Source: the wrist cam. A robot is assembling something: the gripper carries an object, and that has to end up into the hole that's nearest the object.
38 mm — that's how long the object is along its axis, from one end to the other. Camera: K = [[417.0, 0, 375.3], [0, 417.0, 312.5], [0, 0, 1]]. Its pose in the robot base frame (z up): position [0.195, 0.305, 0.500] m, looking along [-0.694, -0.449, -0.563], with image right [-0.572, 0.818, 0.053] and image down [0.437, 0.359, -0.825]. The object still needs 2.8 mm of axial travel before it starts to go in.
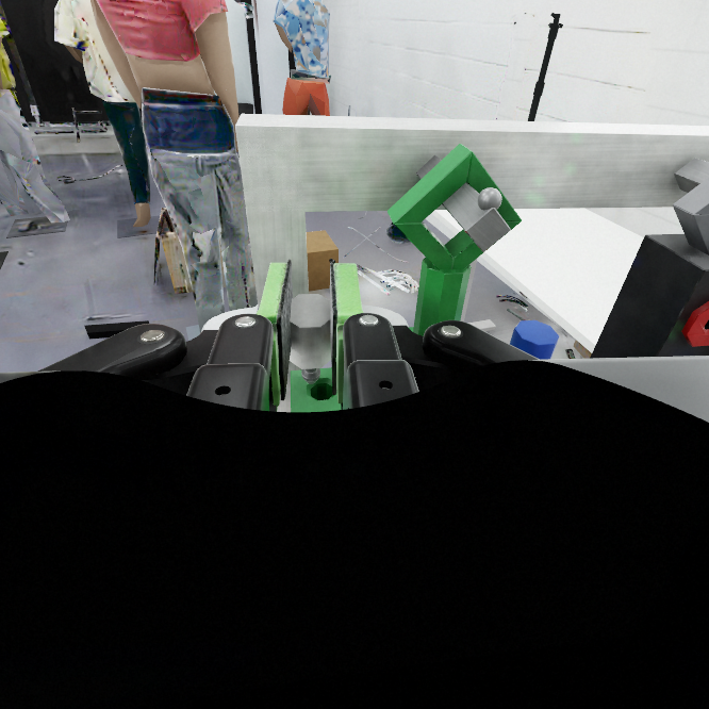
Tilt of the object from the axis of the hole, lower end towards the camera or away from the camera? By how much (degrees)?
Away, 10 degrees
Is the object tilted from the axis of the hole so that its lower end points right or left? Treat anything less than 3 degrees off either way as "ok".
ok
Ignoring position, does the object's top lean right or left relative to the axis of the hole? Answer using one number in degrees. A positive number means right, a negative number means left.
1
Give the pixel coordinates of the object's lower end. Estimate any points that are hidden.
[311, 380]
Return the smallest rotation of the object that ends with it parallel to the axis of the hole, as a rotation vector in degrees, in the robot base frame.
[8, -7, 0]
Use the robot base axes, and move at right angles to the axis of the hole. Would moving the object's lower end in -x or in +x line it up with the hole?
-x
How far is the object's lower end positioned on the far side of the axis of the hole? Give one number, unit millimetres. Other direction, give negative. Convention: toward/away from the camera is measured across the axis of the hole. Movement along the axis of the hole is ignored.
1.9
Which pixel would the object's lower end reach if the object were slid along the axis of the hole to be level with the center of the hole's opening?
[311, 386]
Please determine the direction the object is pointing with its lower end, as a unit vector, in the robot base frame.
[-0.12, -0.13, -0.98]
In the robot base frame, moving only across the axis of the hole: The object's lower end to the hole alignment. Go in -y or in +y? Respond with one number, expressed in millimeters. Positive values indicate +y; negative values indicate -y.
4.3
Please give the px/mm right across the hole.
2.6
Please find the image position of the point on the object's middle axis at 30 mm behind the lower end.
[309, 326]
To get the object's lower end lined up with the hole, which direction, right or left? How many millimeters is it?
Right, 4.1 mm
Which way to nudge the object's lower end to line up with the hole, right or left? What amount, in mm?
Right, 4.1 mm
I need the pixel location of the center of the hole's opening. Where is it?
[322, 388]
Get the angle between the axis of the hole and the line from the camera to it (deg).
45 degrees
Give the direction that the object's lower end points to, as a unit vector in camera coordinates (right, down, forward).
[-0.09, 0.71, 0.69]
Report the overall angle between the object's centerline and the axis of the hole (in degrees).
10 degrees
